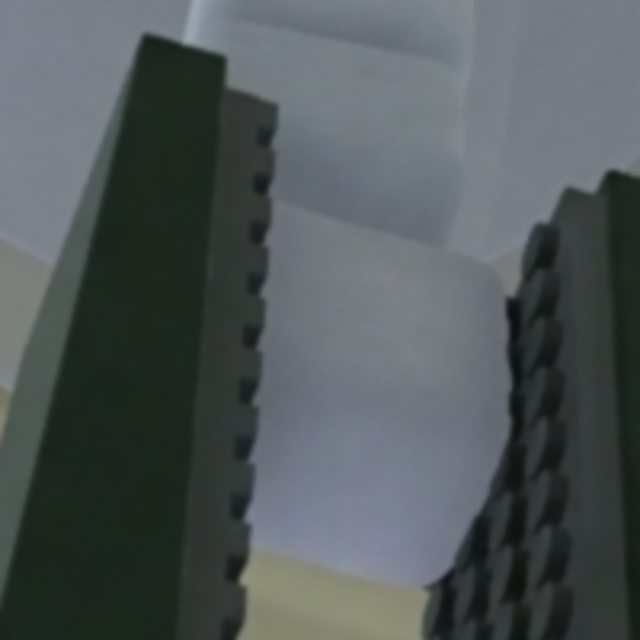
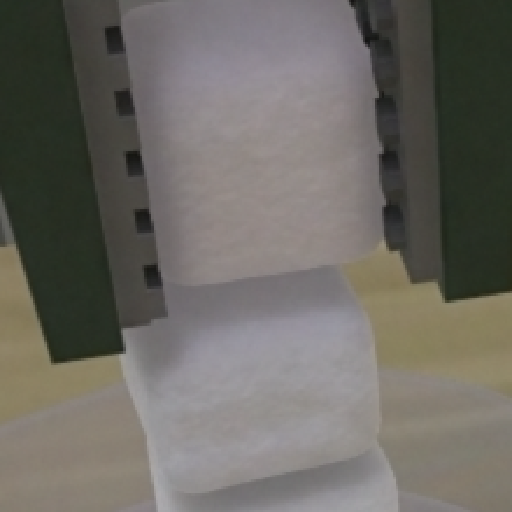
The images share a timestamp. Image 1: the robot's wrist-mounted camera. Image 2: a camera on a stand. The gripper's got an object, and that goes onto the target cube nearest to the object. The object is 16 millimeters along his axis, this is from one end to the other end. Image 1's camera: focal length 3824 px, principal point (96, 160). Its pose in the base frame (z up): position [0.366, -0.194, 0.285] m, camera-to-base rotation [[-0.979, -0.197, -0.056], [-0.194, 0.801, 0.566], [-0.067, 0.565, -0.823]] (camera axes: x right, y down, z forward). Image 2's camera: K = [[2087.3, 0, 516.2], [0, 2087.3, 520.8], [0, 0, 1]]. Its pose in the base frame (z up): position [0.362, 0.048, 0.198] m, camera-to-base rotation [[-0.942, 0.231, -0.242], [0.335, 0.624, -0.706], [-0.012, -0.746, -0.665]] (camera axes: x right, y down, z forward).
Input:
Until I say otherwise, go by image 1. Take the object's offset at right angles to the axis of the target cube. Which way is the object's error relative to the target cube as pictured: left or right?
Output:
Right
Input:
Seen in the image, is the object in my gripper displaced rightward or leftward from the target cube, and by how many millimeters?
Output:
Rightward, 2 mm
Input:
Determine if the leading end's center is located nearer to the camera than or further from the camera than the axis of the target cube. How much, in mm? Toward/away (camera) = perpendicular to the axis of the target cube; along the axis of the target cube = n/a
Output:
0 mm
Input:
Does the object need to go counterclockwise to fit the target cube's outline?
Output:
Yes
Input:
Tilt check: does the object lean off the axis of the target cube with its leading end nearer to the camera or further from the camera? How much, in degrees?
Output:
1° nearer
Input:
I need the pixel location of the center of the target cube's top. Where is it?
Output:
(298, 268)
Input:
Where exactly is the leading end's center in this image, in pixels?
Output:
(341, 299)
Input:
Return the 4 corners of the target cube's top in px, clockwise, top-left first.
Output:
(195, 131), (464, 185), (397, 399), (138, 347)
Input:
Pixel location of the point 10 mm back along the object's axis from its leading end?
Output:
(336, 414)
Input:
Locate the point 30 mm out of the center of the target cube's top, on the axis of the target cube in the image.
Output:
(284, 629)
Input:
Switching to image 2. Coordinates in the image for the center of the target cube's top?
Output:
(235, 279)
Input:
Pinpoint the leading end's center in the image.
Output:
(263, 237)
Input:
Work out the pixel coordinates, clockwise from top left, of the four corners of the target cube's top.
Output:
(107, 242), (310, 202), (369, 317), (152, 364)
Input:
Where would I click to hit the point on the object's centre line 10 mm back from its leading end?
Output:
(248, 110)
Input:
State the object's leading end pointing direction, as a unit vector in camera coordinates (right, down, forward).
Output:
[0.01, 0.74, 0.67]
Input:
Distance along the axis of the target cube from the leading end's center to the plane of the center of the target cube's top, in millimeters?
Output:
3 mm
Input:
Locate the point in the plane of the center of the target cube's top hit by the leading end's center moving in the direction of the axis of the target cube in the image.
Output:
(266, 269)
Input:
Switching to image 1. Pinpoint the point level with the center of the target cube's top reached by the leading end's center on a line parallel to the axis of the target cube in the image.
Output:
(341, 270)
